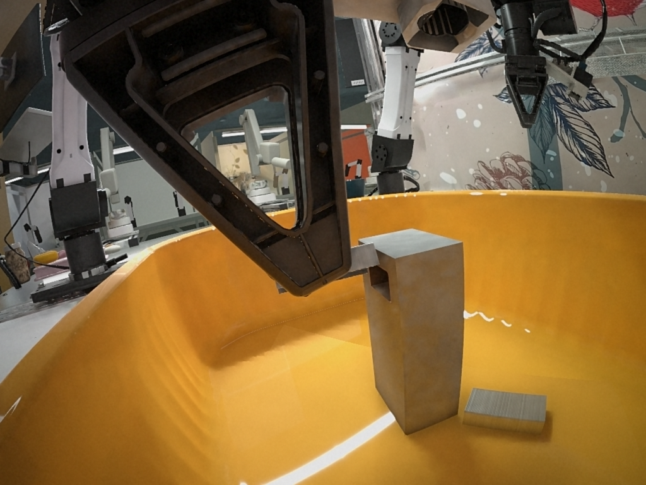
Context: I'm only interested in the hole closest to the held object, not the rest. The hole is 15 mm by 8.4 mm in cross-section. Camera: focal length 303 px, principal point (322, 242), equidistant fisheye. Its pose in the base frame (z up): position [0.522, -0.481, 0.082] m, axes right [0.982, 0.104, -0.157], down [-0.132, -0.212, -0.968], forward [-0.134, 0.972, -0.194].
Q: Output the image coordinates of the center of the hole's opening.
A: (378, 279)
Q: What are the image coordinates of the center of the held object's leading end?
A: (370, 258)
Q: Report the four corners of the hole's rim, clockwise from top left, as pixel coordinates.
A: (367, 259), (388, 272), (390, 302), (371, 285)
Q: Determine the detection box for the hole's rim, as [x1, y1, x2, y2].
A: [367, 259, 390, 302]
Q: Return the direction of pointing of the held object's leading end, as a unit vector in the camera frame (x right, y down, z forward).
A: [0.96, -0.21, 0.16]
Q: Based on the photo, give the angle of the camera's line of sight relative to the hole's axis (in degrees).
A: 71°
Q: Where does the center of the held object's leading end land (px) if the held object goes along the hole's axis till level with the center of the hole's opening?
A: (374, 257)
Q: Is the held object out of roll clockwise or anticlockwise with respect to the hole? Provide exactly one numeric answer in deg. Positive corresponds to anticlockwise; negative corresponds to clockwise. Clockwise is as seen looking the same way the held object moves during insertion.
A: 25
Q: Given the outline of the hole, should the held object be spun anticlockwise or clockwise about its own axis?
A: Clockwise
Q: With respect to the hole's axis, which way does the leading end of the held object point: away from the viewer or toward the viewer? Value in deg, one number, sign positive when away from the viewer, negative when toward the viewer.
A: -1
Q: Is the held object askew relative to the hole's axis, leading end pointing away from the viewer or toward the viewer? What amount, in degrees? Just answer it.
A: Toward, 1°
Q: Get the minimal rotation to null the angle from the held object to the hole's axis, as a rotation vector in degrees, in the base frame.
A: [0, 1, 0]
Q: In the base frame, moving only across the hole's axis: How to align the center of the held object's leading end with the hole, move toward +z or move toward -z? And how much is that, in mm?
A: -z, 6 mm
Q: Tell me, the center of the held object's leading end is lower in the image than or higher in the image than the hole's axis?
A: Higher
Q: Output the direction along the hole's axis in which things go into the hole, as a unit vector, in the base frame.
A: [0.95, 0.31, 0.00]
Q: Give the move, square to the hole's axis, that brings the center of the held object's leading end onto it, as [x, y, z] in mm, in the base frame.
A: [0.4, -1.3, -6.2]
